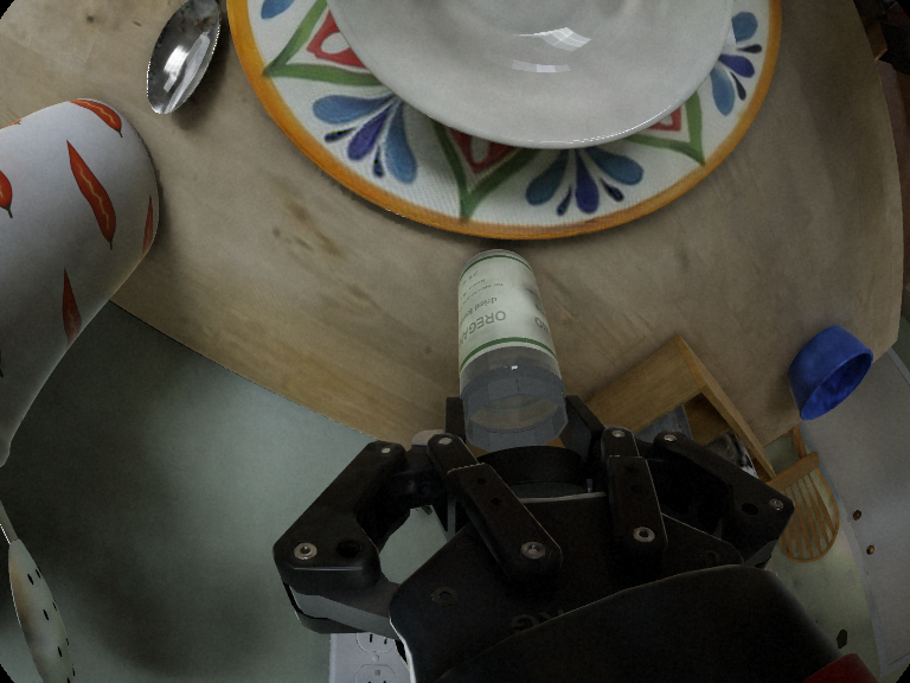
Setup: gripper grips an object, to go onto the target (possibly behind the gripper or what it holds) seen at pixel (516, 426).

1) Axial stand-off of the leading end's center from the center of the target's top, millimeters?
18 mm
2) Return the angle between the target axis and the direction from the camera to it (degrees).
57°
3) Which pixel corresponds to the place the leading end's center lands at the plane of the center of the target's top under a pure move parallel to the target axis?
x=516, y=434
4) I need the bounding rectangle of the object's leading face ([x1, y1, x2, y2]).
[458, 445, 583, 493]
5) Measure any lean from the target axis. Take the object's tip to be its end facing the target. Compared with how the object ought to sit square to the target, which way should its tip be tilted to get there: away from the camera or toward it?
Away from the camera
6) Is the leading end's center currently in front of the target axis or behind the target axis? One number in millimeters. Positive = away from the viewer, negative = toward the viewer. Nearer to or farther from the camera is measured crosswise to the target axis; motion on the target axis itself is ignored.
+6
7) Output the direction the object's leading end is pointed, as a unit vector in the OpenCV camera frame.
[-0.02, -0.75, 0.66]
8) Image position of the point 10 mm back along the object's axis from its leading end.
x=524, y=495
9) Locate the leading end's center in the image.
x=521, y=472
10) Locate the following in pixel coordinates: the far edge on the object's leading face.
x=524, y=492
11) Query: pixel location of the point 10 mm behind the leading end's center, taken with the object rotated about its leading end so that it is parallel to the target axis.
x=524, y=495
